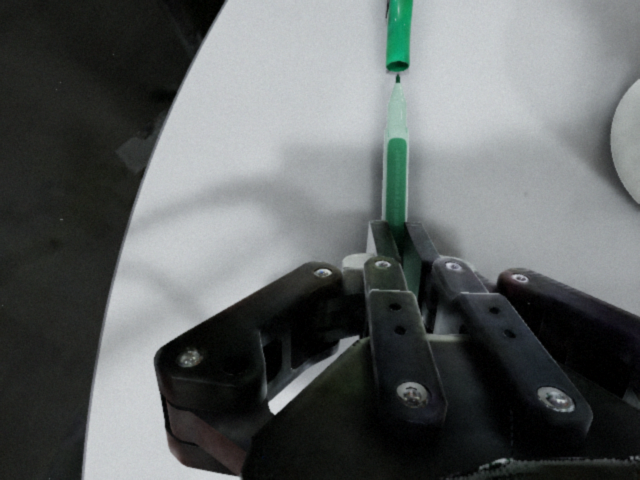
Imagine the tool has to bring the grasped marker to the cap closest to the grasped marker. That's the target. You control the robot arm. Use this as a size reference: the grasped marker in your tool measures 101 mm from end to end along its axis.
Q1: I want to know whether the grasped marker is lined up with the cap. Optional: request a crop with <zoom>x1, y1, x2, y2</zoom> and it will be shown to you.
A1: <zoom>330, 50, 440, 160</zoom>
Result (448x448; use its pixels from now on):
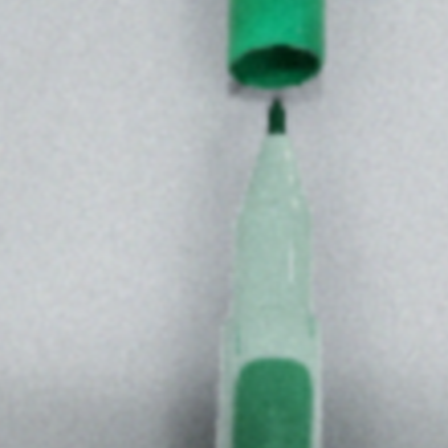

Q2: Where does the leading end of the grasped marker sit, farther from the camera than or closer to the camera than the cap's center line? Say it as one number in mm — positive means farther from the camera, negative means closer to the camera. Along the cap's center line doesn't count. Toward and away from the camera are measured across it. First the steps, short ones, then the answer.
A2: Leading end at (277,93), cap at (275,67)
Gap along the axis ≈ 3.8 mm
Pushed straight in, it lands at (277,58)
Its miss has a component of 8.6 px closer to the camera
Scale that way ≈ 4.61 px/mm
Offset = 8.6 / 4.61 = 1.9 mm
Answer: -1.9

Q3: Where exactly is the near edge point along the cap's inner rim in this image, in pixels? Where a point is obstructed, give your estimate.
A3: (275,45)

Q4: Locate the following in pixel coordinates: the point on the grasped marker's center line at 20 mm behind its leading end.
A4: (272,279)

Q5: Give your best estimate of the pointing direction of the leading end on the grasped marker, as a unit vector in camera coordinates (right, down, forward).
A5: [0.04, -1.00, 0.08]

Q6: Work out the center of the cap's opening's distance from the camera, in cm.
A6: 19.7 cm

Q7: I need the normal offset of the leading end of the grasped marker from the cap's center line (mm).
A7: 1.9
